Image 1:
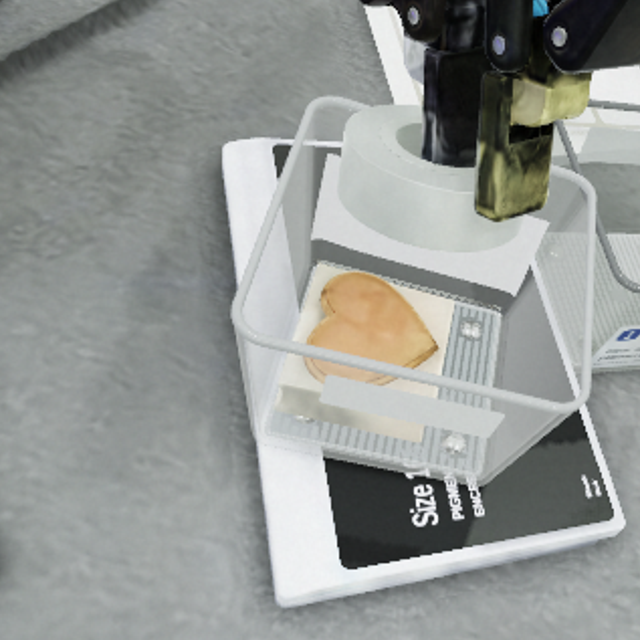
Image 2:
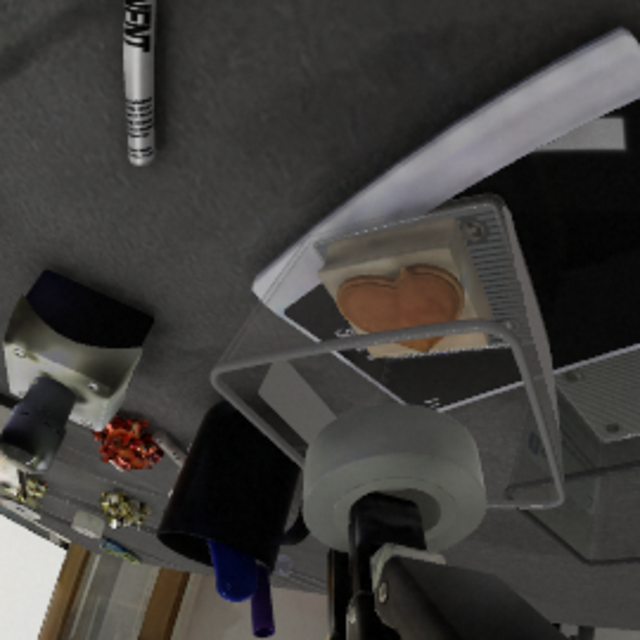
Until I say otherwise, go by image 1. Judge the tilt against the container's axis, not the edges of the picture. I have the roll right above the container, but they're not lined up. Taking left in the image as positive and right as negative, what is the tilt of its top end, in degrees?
7°
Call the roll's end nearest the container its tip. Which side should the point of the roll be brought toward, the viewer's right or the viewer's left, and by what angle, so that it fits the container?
The viewer's left, 7°
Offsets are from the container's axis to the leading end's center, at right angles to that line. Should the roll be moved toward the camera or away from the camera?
toward the camera
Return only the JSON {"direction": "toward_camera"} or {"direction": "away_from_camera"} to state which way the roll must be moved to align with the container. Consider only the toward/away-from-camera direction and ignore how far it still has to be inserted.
{"direction": "toward_camera"}
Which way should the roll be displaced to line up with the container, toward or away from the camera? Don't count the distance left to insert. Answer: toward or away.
toward
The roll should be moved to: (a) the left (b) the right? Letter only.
b
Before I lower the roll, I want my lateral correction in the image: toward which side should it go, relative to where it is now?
The right.
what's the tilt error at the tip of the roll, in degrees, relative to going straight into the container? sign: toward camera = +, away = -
+17°
